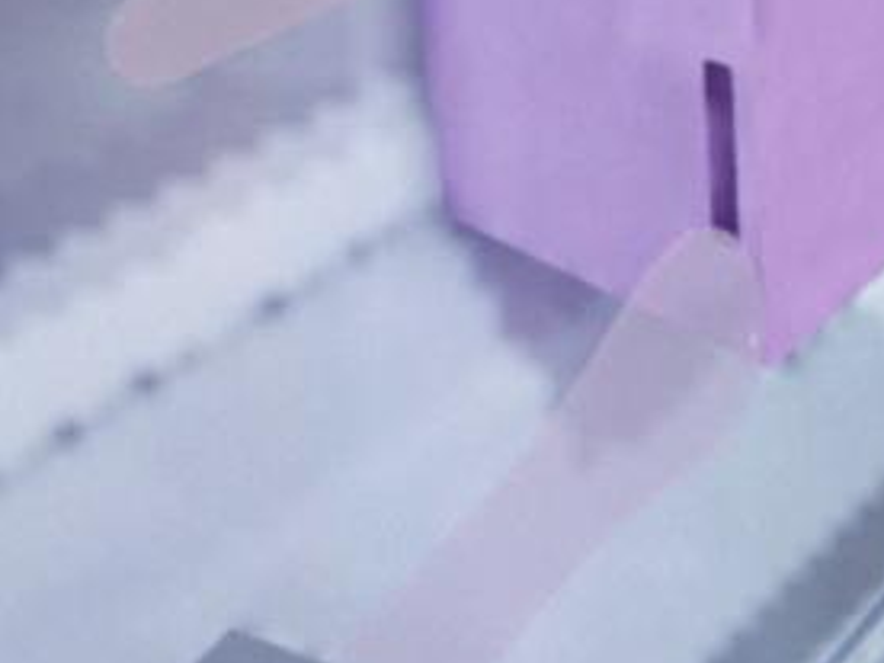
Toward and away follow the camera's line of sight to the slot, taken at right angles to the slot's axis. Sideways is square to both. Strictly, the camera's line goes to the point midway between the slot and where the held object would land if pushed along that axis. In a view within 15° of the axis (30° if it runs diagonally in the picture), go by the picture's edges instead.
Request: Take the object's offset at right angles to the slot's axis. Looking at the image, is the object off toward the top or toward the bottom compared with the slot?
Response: It's off toward the bottom of the image.
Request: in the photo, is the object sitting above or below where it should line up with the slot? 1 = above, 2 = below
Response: 2
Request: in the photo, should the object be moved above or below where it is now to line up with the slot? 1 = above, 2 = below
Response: 1
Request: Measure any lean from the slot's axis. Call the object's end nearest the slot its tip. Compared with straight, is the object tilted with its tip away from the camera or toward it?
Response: It's tilted with its tip away from the camera.
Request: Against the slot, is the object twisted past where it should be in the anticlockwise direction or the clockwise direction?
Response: anticlockwise
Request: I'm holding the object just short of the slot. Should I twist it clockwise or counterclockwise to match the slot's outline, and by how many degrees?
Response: Clockwise, 19 degrees.
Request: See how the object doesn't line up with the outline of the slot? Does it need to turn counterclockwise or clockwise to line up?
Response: clockwise
